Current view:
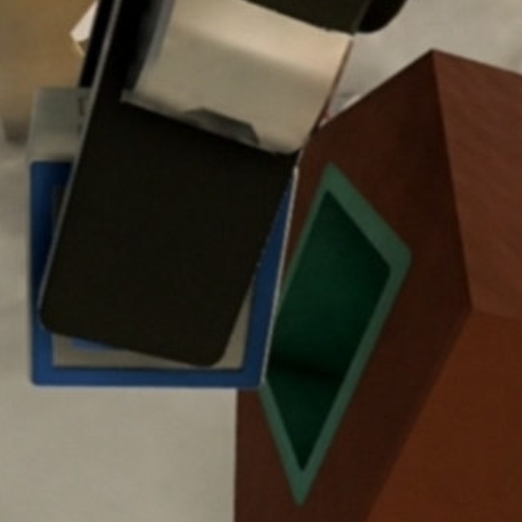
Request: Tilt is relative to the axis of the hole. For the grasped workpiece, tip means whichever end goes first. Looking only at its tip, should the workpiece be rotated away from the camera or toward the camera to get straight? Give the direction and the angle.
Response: Away from the camera, 3.4°

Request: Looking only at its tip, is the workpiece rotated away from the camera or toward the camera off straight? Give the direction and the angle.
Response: Toward the camera, 3.4°

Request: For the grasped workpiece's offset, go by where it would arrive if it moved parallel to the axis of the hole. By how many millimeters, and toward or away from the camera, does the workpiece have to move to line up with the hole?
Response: 3.0 mm away from the camera.

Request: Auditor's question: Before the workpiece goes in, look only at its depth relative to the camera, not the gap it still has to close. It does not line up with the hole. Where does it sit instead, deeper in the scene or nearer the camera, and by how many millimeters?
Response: Nearer the camera, 3.0 mm

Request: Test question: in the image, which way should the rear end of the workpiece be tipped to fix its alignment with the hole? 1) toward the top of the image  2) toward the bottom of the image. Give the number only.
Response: 1

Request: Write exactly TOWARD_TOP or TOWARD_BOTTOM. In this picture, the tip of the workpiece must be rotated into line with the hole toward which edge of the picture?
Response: TOWARD_BOTTOM

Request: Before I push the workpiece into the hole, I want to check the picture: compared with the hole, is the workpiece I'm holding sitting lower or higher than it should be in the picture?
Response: higher

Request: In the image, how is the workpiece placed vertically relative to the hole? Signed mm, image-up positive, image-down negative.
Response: +9.9 mm
